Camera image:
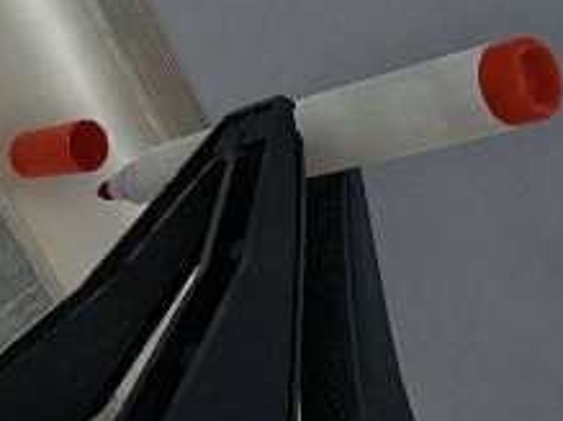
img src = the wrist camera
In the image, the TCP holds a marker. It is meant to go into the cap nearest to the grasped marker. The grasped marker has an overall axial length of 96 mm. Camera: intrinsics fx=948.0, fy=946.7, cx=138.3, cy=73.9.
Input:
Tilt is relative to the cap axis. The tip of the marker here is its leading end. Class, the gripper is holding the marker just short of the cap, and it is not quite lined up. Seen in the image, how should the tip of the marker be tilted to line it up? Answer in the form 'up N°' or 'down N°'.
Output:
up 6°
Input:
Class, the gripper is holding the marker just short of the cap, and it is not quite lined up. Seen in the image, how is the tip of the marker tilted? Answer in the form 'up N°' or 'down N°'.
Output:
down 6°
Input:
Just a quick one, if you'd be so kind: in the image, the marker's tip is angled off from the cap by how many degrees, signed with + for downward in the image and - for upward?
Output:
+6°
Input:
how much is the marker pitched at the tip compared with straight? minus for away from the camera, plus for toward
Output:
-3°
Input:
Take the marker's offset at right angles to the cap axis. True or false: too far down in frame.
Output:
True
